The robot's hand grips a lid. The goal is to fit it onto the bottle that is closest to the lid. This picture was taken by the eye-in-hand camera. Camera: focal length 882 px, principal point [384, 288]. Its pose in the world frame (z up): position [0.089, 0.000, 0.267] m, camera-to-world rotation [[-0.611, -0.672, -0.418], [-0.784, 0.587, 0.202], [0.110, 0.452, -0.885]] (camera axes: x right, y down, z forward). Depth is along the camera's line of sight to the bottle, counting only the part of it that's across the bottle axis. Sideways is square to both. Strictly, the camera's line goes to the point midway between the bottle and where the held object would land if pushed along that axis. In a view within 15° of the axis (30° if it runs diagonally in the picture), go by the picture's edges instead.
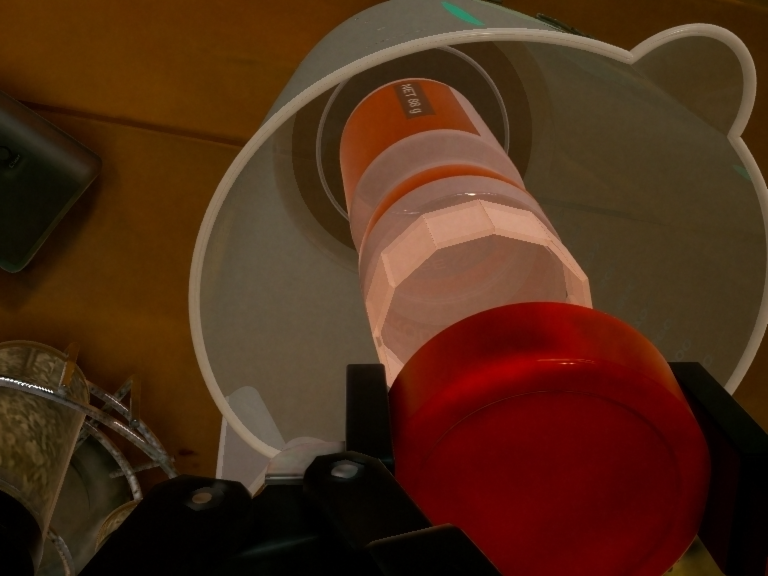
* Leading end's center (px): [529, 433]
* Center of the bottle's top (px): [485, 332]
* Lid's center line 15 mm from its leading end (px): [543, 486]
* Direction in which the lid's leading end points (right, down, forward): [0.00, -0.44, 0.90]
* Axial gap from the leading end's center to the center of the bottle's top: 33.2 mm
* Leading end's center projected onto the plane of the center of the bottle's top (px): [490, 341]
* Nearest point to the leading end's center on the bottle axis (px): [524, 424]
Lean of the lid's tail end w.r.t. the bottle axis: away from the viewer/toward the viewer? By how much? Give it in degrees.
Toward, 3°
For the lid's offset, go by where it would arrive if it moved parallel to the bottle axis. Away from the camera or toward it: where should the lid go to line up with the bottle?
Toward it
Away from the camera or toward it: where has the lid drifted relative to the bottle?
Away from it
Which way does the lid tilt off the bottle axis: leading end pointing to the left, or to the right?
Right
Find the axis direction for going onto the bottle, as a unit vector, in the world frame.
[0.00, 0.00, -1.00]
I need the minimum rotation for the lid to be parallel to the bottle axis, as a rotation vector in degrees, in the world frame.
[4, -5, 0]
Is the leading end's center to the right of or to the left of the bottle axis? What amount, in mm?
Right, 0.2 mm
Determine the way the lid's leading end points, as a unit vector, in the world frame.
[-0.08, -0.07, -0.99]
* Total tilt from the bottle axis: 6°
